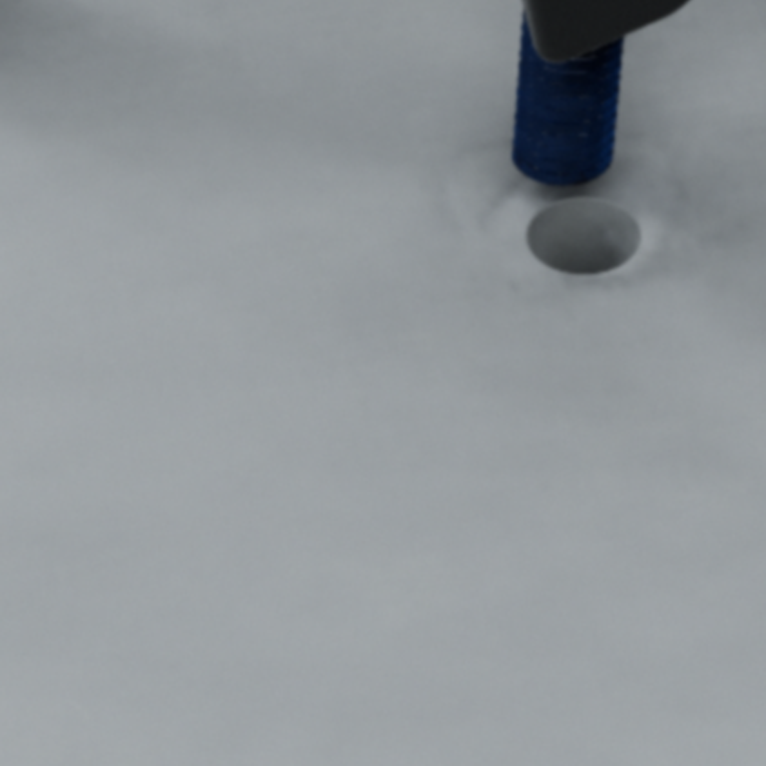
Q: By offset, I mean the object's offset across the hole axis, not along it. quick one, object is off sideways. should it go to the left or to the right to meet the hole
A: to the right
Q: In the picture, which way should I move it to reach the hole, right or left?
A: right
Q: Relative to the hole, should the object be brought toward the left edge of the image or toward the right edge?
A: It should be brought toward the right edge.
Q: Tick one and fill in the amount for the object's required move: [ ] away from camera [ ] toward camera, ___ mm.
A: Toward camera, 6.7 mm
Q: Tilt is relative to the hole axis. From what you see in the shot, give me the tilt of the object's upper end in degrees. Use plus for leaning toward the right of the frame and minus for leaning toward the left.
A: 4°
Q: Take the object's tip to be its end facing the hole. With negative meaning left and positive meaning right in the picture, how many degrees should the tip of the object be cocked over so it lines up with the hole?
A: 4°
